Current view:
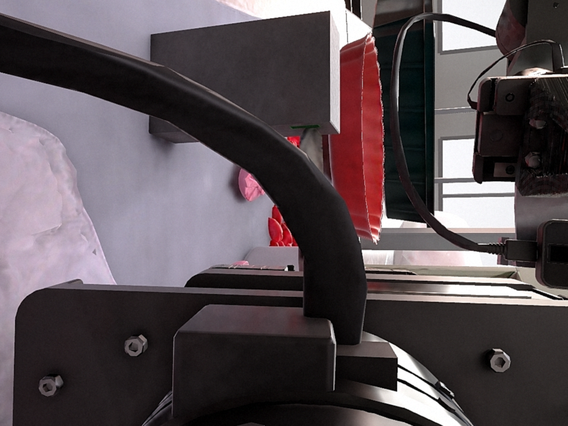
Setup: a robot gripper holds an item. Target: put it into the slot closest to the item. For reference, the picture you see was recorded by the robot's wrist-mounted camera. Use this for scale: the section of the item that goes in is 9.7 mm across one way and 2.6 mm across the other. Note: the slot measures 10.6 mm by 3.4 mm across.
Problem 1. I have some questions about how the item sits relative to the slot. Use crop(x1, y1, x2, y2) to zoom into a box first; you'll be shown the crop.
crop(270, 90, 370, 190)
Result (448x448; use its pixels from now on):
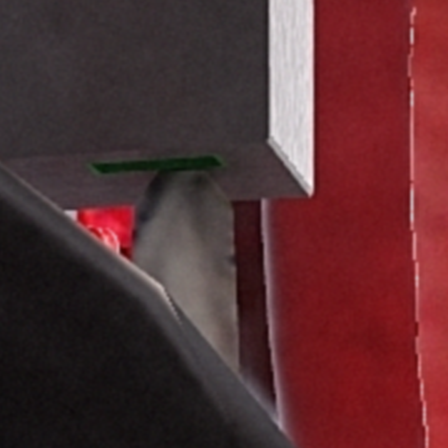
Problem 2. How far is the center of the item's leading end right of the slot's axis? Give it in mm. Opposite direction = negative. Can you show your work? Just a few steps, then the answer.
Leading end at (182, 172), slot at (156, 164)
Gap along the axis ≈ 0.3 mm
Pushed straight in, it lands at (182, 168)
Its miss has a component of 26.0 px right
Scale that way ≈ 11.84 px/mm
Offset = 26.0 / 11.84 = 2.2 mm
=> 2.2
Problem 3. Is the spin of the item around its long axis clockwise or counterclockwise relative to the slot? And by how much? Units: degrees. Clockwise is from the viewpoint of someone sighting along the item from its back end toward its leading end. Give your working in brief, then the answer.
Across its leading end, its midline runs from (145, 173) to (218, 172)
Matched to the slot, that would run from (146, 174) to (218, 170)
So it's rolled about 13° clockwise
=> clockwise, 13°
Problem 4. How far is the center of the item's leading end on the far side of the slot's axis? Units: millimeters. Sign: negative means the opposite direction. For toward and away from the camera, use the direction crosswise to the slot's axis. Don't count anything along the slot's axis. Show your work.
Leading end at (182, 172), slot at (156, 164)
Gap along the axis ≈ 0.3 mm
Pushed straight in, it lands at (182, 168)
Its miss has a component of 4.2 px away from the camera
Scale that way ≈ 2.79 px/mm
Offset = 4.2 / 2.79 = 1.5 mm
=> 1.5
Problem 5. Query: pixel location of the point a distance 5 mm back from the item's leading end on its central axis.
(182, 230)
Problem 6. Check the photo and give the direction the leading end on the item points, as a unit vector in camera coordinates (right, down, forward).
[-0.01, -1.00, 0.02]
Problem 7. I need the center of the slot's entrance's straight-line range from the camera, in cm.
18.1 cm
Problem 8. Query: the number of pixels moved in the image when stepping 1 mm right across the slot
11.9
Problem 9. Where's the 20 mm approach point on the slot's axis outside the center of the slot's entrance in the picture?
(156, 399)
